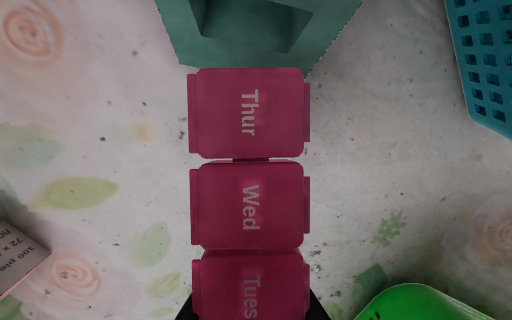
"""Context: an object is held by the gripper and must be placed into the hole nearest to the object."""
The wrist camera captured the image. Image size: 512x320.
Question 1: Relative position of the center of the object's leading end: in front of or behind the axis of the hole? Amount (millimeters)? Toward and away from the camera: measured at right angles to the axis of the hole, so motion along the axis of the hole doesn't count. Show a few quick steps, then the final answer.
Leading end at (250, 78), hole at (247, 24)
Gap along the axis ≈ 16.4 mm
Pushed straight in, it lands at (256, 35)
Its miss has a component of 8.5 px away from the viewer
Scale that way ≈ 1.92 px/mm
Offset = 8.5 / 1.92 = 4.4 mm
=> 4.4 mm behind
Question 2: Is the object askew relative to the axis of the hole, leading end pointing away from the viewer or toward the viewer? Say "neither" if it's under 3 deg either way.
toward
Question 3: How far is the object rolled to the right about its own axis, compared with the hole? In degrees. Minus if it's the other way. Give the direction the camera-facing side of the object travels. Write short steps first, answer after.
Across its leading end, its midline runs from (203, 78) to (296, 77)
Matched to the hole, that would run from (202, 77) to (295, 79)
So it's rolled about 5° to the left
=> -5
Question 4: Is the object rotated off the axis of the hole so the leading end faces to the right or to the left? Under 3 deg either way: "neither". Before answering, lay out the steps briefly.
Leading end at (250, 78)
50 mm back along its center line: (252, 219)
If it were straight, that would be at (228, 223)
The difference has a component of 24.8 px to the right
At about 2.92 px/mm, that's 24.8 / 2.92 = 8.5 mm
Its rear end leans asin(8.5 / 50) = 10° that way, so its leading end points to the left
=> left
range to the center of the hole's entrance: 9.0 cm
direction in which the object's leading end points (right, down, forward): [-0.01, -1.00, -0.05]
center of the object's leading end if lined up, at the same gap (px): (239, 70)
